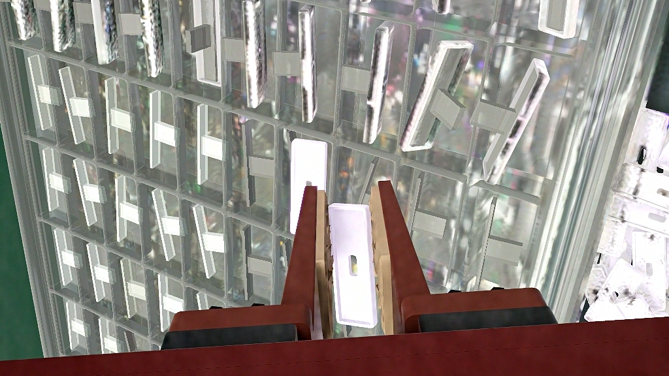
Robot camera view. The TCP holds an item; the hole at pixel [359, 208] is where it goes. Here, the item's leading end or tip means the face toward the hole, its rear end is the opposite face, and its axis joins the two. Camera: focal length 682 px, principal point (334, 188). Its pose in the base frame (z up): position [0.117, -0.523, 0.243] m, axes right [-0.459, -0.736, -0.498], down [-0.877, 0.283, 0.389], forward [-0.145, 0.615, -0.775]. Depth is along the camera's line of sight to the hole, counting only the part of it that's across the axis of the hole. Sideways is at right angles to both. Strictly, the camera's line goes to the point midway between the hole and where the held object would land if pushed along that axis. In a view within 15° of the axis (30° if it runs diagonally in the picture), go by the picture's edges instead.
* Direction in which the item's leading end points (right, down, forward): [0.44, -0.24, 0.86]
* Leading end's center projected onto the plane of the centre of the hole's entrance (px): (403, 215)
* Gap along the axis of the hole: 32.9 mm

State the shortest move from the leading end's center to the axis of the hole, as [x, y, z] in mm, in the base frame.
[7.1, 14.4, 0.0]

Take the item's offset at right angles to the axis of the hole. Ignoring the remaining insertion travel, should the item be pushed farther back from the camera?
Yes.

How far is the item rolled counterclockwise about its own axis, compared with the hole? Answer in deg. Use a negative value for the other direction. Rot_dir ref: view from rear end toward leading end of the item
14.1

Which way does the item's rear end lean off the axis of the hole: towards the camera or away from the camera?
Towards

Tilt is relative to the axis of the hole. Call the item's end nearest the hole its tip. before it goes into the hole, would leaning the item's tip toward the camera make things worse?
no
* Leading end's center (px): (355, 263)

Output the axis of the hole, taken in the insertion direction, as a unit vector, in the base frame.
[0.00, 0.00, -1.00]
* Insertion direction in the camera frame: [0.50, -0.39, 0.78]

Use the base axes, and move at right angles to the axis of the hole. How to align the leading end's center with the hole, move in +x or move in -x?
+x
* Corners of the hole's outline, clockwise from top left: (336, 144), (394, 162), (382, 269), (328, 249)
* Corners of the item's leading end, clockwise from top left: (332, 202), (370, 204), (378, 324), (341, 319)
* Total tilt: 10.3°
